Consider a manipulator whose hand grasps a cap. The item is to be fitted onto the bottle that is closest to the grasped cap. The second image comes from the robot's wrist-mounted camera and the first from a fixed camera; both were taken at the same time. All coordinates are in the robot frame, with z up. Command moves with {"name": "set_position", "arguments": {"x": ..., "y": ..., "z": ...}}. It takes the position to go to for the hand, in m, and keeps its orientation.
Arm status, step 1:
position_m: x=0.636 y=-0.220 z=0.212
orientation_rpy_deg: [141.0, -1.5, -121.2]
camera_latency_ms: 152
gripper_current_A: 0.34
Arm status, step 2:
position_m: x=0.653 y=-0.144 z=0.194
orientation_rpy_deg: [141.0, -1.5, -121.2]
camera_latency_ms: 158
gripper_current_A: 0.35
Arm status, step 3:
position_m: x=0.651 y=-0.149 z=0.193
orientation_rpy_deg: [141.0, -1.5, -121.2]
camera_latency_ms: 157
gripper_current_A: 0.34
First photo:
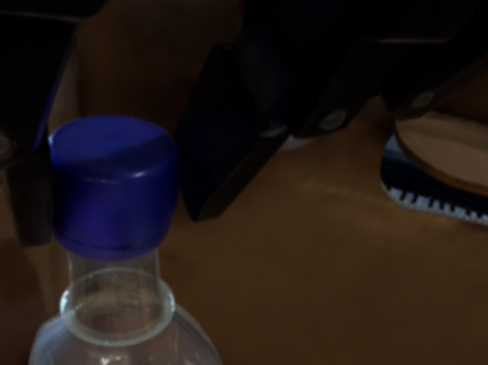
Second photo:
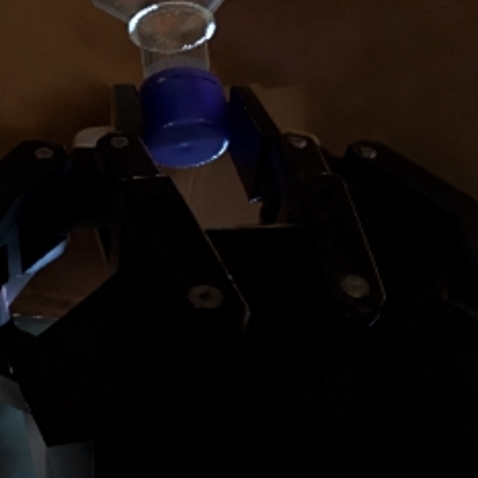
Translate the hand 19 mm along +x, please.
{"name": "set_position", "arguments": {"x": 0.670, "y": -0.149, "z": 0.193}}
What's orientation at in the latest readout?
[141.0, -1.5, -121.2]
